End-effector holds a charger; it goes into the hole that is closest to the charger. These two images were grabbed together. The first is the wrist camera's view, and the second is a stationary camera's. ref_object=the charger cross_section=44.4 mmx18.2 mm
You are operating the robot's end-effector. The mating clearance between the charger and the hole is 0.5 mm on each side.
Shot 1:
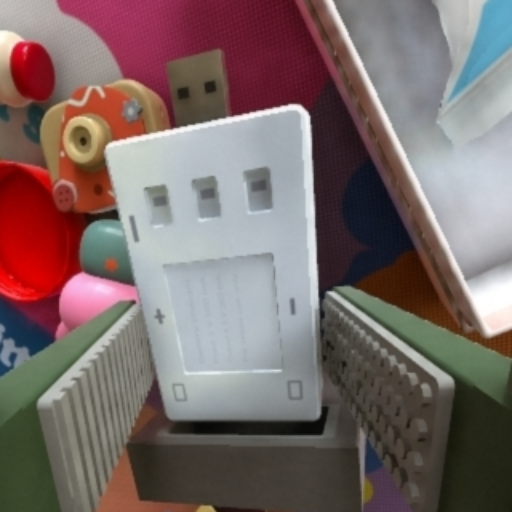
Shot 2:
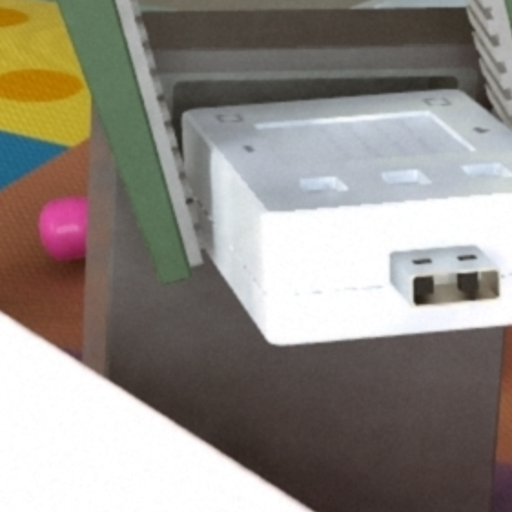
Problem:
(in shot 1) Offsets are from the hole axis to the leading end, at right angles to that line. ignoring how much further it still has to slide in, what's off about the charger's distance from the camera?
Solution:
it's too far
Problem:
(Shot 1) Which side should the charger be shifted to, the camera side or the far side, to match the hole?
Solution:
The camera side, 1.7 mm.
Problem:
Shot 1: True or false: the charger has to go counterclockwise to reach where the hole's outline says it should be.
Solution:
False.
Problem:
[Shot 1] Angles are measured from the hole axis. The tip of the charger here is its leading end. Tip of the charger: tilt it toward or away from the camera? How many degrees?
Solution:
Toward, 8°
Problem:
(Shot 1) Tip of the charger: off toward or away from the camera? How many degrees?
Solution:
Away, 8°
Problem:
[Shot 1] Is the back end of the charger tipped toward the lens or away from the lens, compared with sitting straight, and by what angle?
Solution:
Toward the lens, 8°
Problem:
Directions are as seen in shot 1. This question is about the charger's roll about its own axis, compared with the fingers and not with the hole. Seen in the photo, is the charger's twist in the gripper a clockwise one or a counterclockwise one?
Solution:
It's a clockwise twist.
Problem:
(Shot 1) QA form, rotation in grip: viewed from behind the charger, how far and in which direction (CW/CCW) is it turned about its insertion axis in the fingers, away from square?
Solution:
13° CW
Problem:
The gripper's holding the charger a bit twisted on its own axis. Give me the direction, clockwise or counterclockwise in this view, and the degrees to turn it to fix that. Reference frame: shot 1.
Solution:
Counterclockwise, 13°
